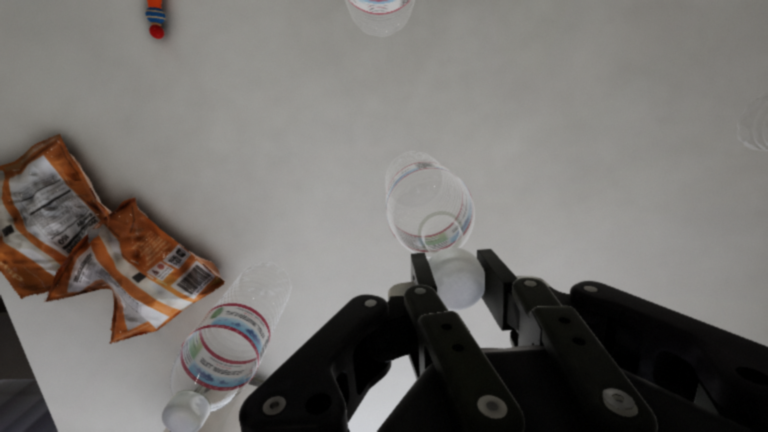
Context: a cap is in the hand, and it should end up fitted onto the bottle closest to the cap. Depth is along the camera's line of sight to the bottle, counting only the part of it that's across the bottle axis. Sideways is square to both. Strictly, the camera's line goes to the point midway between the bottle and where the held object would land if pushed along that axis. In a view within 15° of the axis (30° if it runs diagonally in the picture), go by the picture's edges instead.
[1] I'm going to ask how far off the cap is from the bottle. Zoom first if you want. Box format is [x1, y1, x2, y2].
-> [390, 200, 520, 330]
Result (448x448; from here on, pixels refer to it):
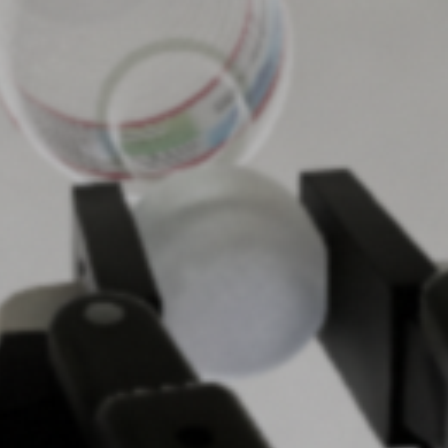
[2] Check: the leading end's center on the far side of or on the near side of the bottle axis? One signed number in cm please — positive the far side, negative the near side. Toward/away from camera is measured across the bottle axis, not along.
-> 0.40
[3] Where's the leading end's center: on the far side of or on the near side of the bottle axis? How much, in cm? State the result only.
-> 0.40 cm to the far side
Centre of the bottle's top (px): (185, 136)
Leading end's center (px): (214, 256)
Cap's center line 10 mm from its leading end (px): (229, 288)
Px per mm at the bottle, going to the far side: 5.5
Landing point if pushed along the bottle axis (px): (173, 166)
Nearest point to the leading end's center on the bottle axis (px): (229, 221)
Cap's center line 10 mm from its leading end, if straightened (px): (229, 291)
